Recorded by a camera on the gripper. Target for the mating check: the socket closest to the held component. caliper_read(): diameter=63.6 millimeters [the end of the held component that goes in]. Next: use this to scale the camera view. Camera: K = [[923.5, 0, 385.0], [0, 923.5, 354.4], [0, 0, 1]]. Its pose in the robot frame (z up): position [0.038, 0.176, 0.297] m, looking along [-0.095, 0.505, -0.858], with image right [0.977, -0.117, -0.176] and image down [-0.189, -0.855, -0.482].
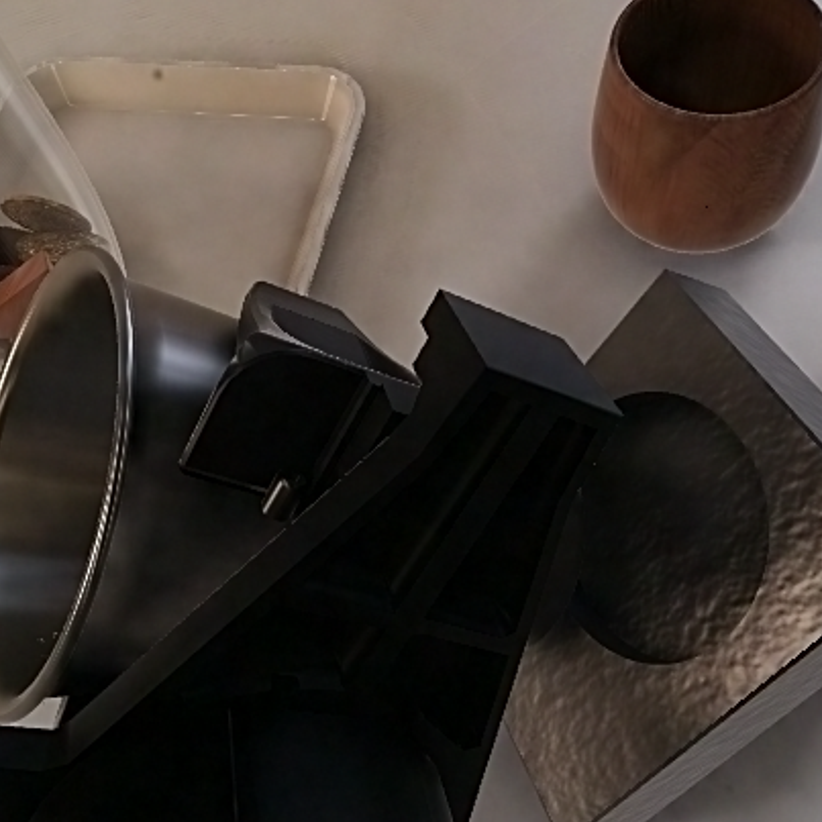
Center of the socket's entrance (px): (644, 523)
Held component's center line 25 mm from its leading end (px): (428, 525)
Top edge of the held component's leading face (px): (509, 421)

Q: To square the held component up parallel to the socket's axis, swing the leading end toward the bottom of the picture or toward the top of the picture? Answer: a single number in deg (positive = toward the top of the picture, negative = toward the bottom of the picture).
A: 3

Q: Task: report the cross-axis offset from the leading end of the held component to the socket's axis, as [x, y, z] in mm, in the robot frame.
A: [28.4, -10.3, 25.8]
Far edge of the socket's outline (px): (544, 518)
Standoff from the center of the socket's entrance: 9 mm

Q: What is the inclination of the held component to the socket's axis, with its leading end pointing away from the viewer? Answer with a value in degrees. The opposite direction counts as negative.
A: -1
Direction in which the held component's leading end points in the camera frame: [0.80, 0.21, 0.57]

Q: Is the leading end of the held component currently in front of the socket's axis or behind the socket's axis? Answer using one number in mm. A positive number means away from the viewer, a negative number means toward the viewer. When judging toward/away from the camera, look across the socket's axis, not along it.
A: 39
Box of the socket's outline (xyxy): [545, 391, 768, 664]

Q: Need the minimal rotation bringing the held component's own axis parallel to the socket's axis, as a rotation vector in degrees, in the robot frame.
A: [2, 0, 2]
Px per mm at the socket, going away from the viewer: 3.4

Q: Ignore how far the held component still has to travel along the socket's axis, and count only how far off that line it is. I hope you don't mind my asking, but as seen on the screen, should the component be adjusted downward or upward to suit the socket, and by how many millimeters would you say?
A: Upward, 5 mm

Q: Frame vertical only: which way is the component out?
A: Toward the bottom
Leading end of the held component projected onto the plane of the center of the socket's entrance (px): (524, 536)
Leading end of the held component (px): (500, 535)
